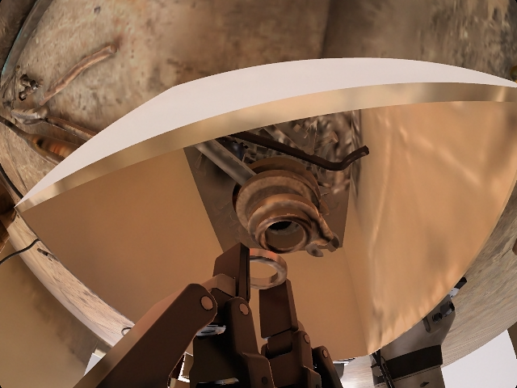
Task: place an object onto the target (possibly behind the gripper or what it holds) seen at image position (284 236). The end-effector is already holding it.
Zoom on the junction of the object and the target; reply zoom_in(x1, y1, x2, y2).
zoom_in(170, 160, 340, 330)
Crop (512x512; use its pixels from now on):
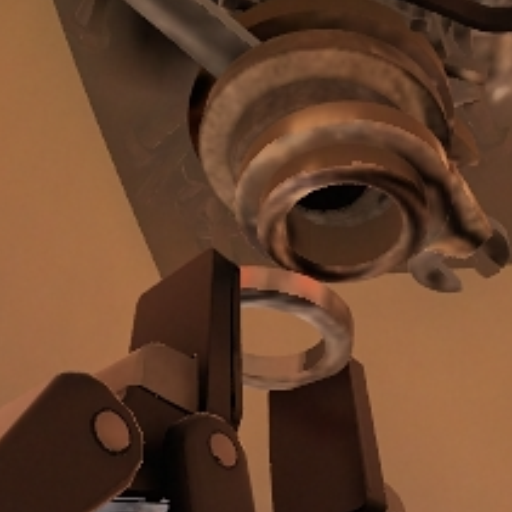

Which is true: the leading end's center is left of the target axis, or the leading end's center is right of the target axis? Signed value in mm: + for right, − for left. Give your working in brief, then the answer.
Leading end at (264, 323), target at (344, 231)
Gap along the axis ≈ 16.1 mm
Pushed straight on, it lands at (271, 264)
Its miss has a component of 71.1 px left
Scale that way ≈ 4.7 px/mm
Offset = 71.1 / 4.7 = 15.1 mm
So: -15.1

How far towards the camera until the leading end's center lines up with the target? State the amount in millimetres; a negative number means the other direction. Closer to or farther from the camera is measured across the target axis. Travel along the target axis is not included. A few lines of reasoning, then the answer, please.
Leading end at (264, 323), target at (344, 231)
Gap along the axis ≈ 16.1 mm
Pushed straight on, it lands at (271, 264)
Its miss has a component of 37.2 px farther from the camera
Scale that way ≈ 3.17 px/mm
Offset = 37.2 / 3.17 = 11.7 mm
So: 11.7

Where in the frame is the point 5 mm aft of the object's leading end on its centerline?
(261, 343)

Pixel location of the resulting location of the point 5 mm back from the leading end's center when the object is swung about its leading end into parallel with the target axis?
(262, 343)
